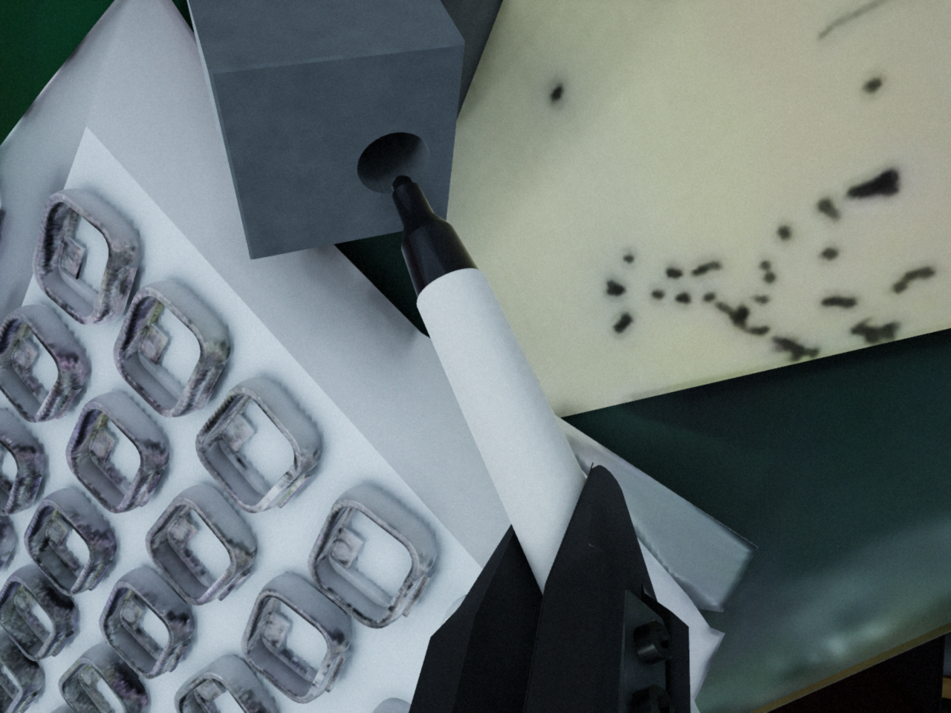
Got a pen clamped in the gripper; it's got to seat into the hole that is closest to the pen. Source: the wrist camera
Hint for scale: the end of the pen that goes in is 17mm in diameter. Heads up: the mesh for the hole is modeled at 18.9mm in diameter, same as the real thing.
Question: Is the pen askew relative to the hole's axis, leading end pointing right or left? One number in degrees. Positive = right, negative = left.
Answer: 0

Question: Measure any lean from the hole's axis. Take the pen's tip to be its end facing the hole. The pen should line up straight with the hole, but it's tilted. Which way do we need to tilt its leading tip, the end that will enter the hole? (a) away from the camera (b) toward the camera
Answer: a

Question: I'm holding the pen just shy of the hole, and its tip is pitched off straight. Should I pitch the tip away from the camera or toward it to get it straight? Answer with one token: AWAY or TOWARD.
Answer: AWAY

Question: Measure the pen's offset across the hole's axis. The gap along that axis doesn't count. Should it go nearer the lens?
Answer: No
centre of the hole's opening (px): [394, 164]
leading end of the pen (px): [399, 177]
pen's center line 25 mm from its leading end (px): [438, 262]
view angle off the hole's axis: 43°
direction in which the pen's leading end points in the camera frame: [-0.39, -0.86, 0.33]
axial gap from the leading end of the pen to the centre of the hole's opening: 9 mm
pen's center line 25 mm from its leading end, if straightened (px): [432, 252]
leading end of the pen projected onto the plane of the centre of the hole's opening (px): [388, 154]
